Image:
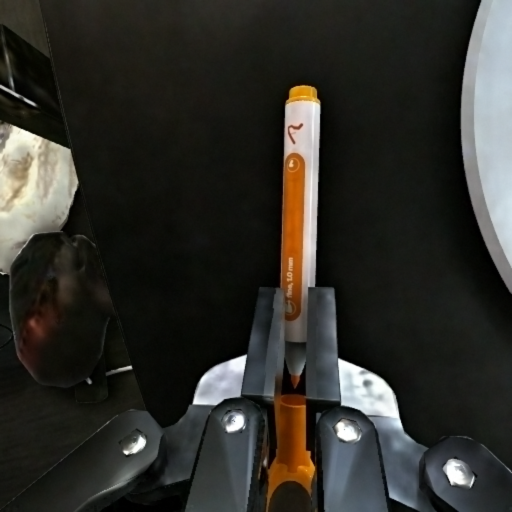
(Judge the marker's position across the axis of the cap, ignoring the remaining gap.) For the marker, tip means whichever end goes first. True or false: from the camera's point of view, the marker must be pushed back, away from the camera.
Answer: False
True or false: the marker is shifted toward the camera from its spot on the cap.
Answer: False
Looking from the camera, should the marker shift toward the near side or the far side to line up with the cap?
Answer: Near side
